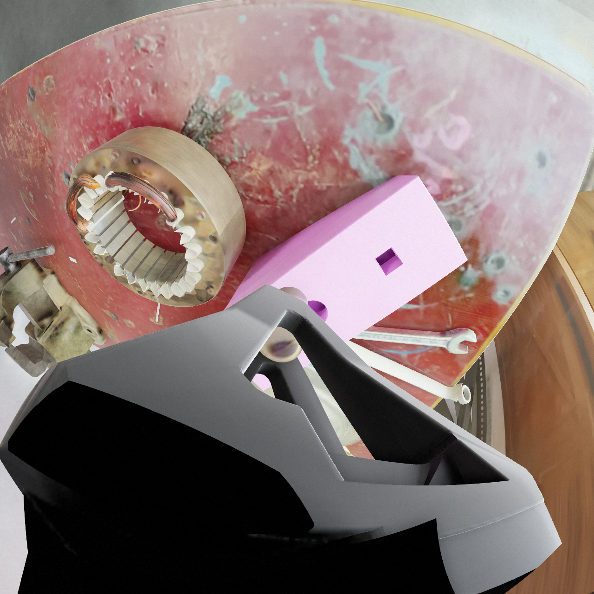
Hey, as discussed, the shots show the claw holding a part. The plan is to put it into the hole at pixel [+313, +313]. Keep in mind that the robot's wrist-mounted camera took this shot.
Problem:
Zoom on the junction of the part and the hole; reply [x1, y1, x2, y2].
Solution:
[170, 180, 370, 380]
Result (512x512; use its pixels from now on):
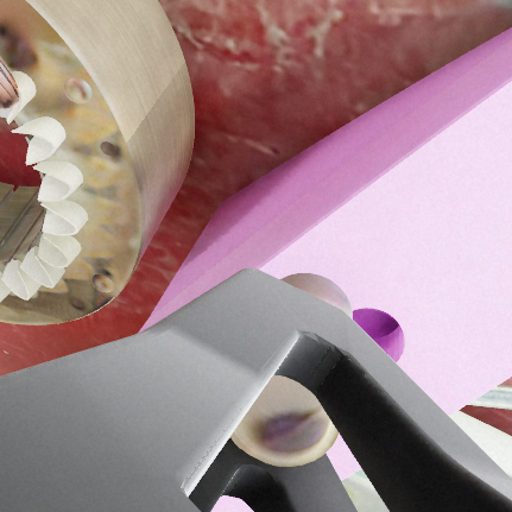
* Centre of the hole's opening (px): (368, 341)
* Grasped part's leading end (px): (306, 315)
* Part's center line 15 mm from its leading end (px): (293, 366)
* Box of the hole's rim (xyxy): [331, 308, 404, 374]
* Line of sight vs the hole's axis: 27°
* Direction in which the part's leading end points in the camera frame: [0.08, -0.40, 0.91]
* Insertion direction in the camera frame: [0.10, -0.39, 0.91]
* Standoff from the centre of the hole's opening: 36 mm
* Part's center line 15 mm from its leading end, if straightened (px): (291, 365)
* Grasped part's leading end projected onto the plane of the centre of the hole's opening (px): (329, 235)

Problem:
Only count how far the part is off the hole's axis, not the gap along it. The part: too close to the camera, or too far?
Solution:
Too close

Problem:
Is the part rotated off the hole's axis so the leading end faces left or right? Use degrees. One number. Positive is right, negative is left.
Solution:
-1

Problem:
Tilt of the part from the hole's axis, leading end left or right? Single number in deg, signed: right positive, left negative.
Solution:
-1

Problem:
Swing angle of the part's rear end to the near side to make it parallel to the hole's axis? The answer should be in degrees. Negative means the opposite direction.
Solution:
0

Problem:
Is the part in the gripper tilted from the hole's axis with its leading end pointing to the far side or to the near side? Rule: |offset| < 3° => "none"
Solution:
none
